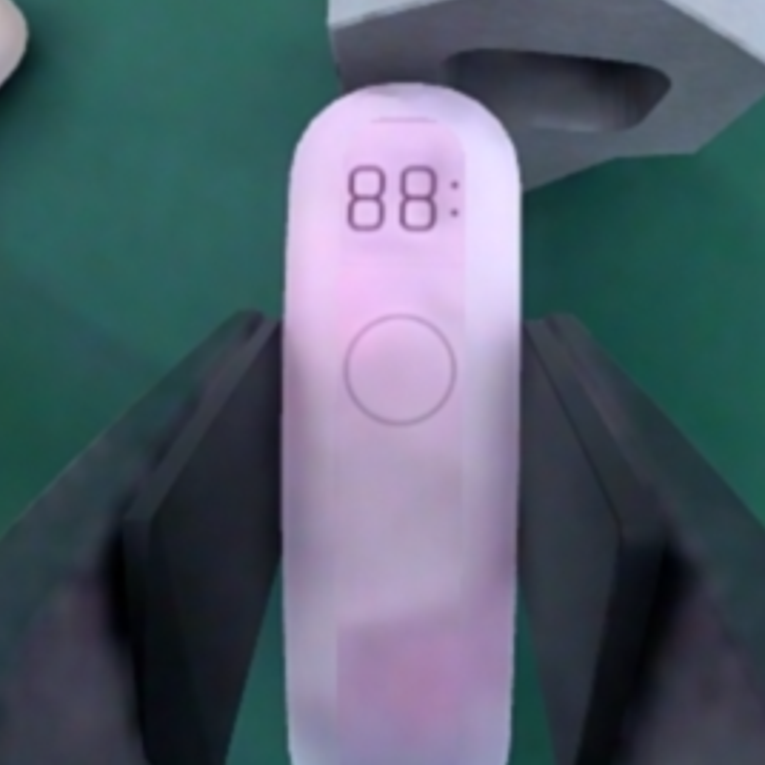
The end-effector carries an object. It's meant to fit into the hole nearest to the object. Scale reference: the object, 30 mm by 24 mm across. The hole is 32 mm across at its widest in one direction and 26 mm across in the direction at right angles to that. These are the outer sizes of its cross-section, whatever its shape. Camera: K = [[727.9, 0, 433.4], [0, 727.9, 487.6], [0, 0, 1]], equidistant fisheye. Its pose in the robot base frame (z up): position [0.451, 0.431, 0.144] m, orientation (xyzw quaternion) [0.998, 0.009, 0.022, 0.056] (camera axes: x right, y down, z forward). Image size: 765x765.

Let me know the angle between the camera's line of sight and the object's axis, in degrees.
64°
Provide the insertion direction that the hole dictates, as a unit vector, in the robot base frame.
[0.00, 1.00, 0.00]
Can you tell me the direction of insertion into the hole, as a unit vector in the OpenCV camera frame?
[0.02, -0.99, -0.11]
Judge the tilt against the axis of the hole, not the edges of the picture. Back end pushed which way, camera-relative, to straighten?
Away from the camera.
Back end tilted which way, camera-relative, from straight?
Toward the camera.
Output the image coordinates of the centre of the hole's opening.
[548, 94]
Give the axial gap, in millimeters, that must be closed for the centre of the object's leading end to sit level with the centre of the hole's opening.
2 mm
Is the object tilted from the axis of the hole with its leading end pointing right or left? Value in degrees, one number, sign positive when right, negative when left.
-1
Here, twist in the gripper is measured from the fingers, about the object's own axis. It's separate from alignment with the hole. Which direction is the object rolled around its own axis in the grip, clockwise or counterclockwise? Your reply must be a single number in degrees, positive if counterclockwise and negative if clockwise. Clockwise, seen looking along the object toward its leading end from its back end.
0
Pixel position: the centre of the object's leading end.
[407, 105]
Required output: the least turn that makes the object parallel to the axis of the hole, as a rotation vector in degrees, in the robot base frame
[2, 0, 0]
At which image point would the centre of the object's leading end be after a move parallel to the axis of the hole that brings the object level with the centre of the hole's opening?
[408, 92]
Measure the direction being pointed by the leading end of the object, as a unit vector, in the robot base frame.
[-0.01, 1.00, -0.04]
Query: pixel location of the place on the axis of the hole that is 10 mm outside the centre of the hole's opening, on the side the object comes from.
[549, 158]
